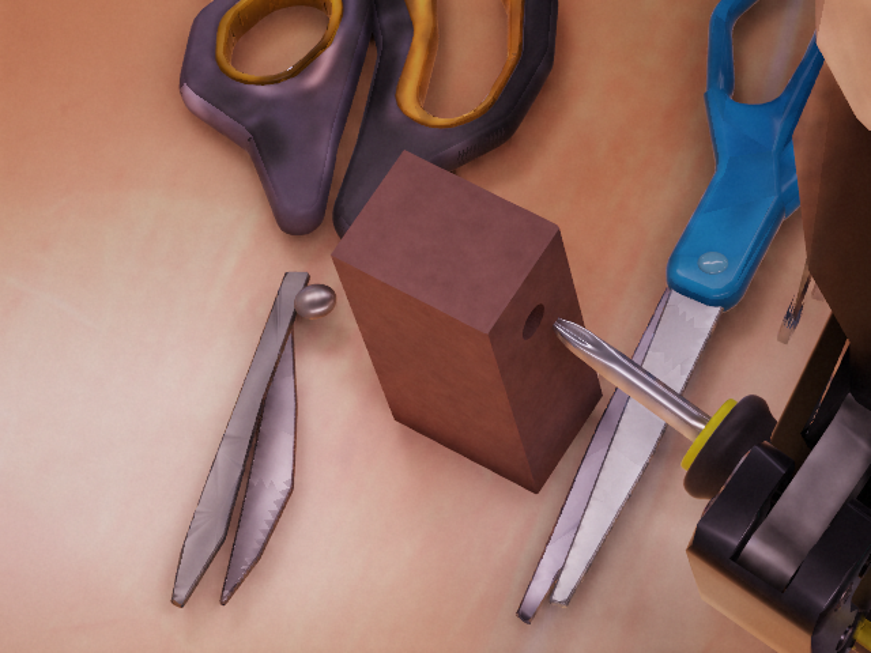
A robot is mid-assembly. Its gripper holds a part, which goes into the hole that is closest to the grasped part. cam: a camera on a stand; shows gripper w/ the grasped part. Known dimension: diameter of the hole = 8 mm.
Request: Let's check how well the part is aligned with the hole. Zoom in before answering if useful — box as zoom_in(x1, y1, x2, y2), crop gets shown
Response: zoom_in(490, 230, 720, 460)
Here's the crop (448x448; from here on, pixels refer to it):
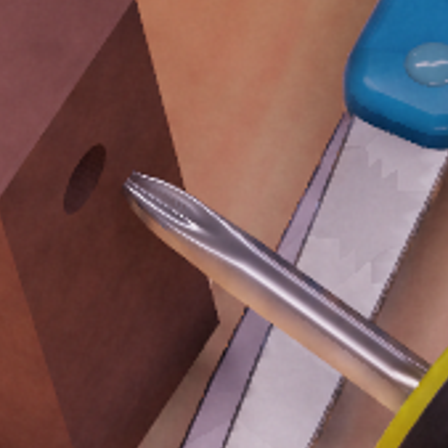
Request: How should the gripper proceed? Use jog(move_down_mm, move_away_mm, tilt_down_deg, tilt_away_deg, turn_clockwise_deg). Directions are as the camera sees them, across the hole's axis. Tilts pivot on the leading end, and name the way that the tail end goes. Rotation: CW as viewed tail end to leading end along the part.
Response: jog(1.8, -4.3, -10, -13, 0)
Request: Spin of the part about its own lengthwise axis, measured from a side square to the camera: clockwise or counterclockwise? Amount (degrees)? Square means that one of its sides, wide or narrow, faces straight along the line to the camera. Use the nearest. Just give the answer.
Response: 18° clockwise
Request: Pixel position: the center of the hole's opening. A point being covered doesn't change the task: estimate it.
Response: (84, 179)
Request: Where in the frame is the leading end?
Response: (127, 181)
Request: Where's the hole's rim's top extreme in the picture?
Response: (102, 144)
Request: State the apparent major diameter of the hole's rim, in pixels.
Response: 77
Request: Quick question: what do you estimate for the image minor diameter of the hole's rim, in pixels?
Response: 26
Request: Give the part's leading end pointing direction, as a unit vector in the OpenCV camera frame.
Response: [-0.80, -0.59, 0.14]
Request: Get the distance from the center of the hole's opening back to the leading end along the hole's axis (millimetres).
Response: 2.7
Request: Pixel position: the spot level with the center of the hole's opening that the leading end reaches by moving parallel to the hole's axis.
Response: (105, 170)
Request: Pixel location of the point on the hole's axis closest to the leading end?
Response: (106, 190)
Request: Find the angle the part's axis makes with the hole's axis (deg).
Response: 16
